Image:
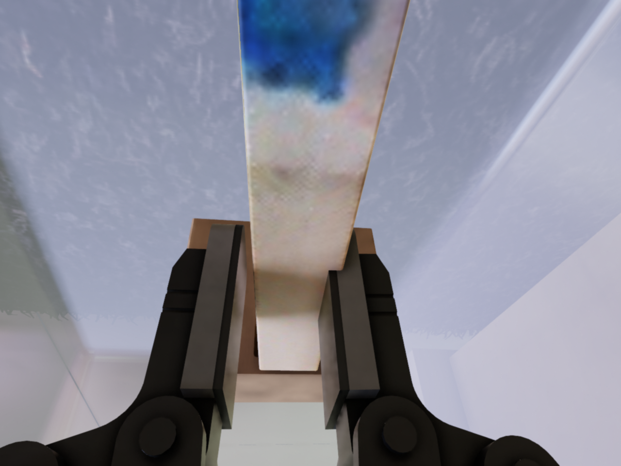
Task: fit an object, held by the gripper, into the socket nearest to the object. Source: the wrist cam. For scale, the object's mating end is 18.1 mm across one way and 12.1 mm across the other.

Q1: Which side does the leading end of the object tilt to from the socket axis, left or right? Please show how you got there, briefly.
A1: Leading end at [288, 352]
50 mm back along its center line: [297, 262]
If it were straight, that would be at [310, 258]
The difference has a component of 11.6 px left
At about 4.51 px/mm, that's 11.6 / 4.51 = 2.6 mm
Its back end leans asin(2.6 / 50) = 3° that way, so its leading end points right
Final answer: Right

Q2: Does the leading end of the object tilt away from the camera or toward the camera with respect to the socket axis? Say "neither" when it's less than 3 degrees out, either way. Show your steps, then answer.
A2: If it were straight, the object would be seen about 24° from end-on
It's seen about 22° from end-on
Its back end leans 24 - 22 = 2° toward the camera, so its leading end points away from the camera
Final answer: neither

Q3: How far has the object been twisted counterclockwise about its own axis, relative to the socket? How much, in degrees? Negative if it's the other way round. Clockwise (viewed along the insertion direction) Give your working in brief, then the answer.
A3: Across its leading end, its midline runs from [260, 352] to [317, 353]
Matched to the socket, that would run from [260, 352] to [317, 352]
So it's rolled about 2° clockwise
Final answer: -2

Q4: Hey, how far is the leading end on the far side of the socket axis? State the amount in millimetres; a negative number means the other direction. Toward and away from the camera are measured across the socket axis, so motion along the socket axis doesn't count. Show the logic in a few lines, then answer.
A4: Leading end at [288, 352], socket at [290, 332]
Gap along the axis ≈ 2.0 mm
Pushed straight in, it lands at [288, 355]
Its miss has a component of 22.9 px toward the camera
Scale that way ≈ 2.88 px/mm
Offset = 22.9 / 2.88 = 8.0 mm
Final answer: -8.0
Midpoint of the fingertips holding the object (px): [282, 274]
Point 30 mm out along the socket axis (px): [301, 282]
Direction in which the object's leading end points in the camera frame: [-0.08, 0.62, 0.78]
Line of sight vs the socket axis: 27 degrees
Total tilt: 4 degrees
